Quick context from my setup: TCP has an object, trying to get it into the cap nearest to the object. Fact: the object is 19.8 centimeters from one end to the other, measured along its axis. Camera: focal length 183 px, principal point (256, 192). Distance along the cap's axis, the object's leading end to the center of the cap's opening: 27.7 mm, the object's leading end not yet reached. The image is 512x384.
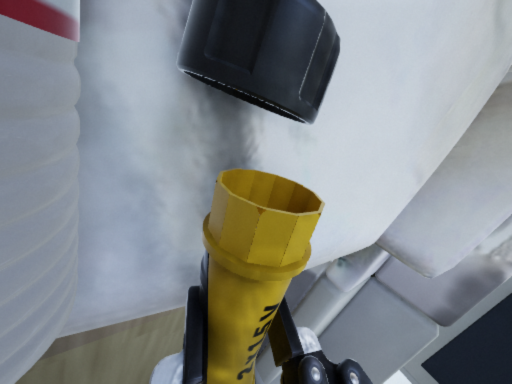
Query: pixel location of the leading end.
(271, 186)

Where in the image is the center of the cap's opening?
(248, 100)

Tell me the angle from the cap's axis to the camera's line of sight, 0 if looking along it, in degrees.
87 degrees

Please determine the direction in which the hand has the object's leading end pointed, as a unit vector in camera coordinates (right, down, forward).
[0.24, -0.90, -0.36]

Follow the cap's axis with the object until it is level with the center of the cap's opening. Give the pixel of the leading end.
(300, 120)

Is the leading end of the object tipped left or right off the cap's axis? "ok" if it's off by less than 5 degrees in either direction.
left

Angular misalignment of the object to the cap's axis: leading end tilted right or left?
left

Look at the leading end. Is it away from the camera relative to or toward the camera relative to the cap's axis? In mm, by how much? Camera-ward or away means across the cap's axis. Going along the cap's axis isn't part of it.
Can't tell exactly from this view: probably between 10.0 mm toward and 1.0 mm away. A closer look or another angle would help.

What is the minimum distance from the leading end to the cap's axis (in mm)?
21.1 mm
